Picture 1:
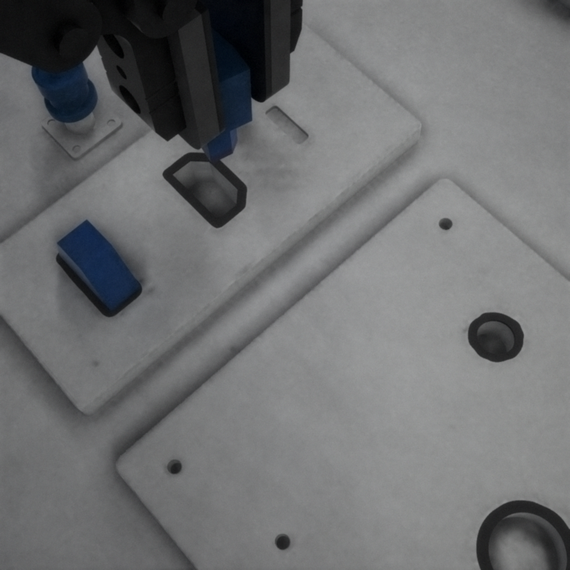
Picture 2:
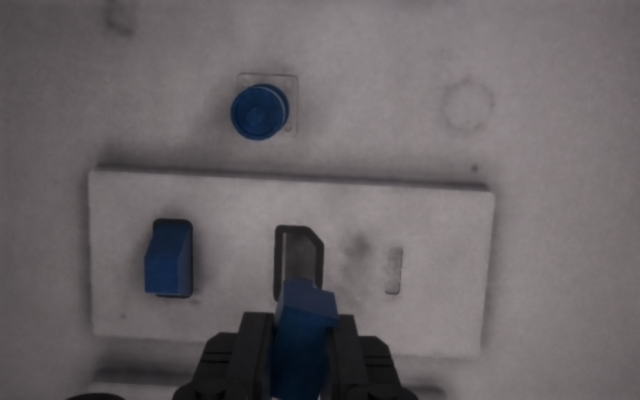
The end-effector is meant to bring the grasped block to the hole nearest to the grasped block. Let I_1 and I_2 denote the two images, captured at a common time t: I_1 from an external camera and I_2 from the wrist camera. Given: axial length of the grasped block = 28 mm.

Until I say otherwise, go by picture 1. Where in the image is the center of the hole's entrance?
(208, 185)
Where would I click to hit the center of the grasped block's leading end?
(209, 129)
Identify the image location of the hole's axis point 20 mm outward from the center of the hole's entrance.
(197, 143)
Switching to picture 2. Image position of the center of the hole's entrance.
(298, 265)
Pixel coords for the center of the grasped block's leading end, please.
(298, 311)
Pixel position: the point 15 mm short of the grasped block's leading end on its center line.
(298, 334)
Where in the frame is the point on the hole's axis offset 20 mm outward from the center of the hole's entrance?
(293, 287)
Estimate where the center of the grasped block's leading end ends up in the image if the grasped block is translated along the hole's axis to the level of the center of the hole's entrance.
(305, 277)
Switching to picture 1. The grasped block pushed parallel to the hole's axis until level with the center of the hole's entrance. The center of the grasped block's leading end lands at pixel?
(223, 188)
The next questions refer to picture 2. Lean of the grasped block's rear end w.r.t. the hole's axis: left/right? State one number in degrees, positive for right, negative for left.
+4
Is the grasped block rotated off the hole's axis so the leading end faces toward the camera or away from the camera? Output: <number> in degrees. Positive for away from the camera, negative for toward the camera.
+1
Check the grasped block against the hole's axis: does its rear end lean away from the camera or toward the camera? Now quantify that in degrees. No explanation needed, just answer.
Toward, 1°
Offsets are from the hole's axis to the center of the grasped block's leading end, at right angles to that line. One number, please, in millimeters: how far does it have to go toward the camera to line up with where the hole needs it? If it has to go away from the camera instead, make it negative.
+3.1 mm
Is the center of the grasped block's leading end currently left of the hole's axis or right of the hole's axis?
Right
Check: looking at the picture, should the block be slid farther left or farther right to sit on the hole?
Farther left
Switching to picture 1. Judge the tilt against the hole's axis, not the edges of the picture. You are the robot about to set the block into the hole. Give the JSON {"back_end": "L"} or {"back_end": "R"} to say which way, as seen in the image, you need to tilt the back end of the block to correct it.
{"back_end": "L"}
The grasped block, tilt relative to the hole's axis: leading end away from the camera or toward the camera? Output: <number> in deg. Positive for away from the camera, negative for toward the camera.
-2
